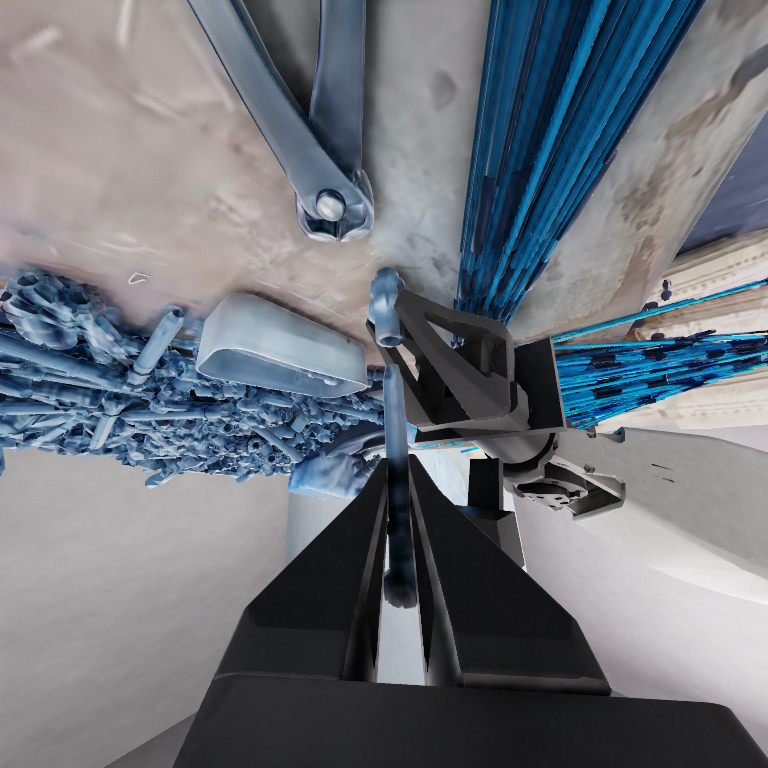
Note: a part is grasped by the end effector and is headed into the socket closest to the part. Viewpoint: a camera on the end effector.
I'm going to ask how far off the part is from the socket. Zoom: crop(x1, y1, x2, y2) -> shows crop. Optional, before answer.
crop(340, 300, 460, 420)
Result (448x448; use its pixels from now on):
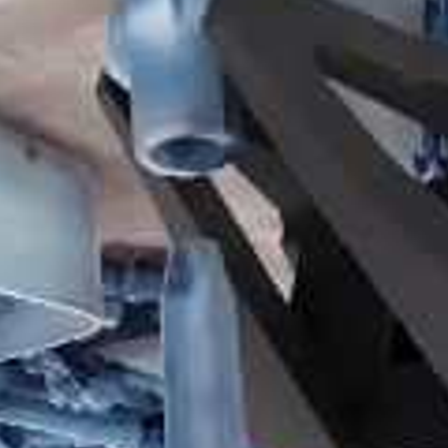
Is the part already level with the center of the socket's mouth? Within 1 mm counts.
no
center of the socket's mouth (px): (187, 153)
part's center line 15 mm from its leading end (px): (199, 350)
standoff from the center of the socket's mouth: 13 mm
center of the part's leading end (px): (193, 246)
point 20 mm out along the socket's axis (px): (196, 287)
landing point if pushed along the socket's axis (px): (188, 161)
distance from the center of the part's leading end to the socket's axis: 2 mm
